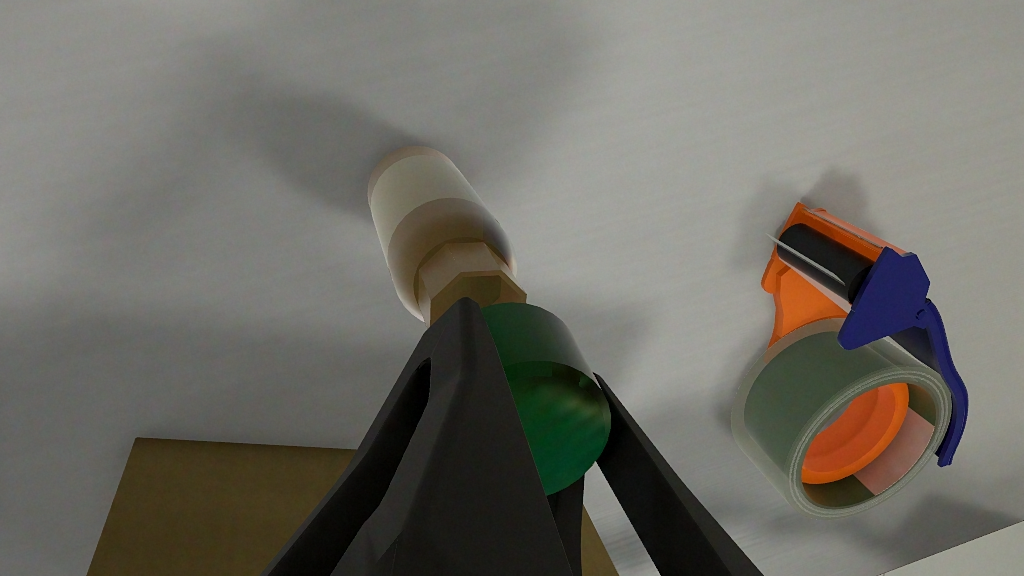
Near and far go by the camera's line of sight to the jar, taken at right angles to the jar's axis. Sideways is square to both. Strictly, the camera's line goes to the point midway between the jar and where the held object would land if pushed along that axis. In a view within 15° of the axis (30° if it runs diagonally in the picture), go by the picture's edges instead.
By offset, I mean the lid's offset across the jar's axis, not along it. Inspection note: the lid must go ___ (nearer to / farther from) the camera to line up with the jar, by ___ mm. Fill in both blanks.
Farther from, 4.5 mm
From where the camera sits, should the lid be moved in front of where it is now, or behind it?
behind
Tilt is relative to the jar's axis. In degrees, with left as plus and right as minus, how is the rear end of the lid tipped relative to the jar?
+5°
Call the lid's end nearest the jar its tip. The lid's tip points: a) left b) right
b
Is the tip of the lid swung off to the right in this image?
Yes.
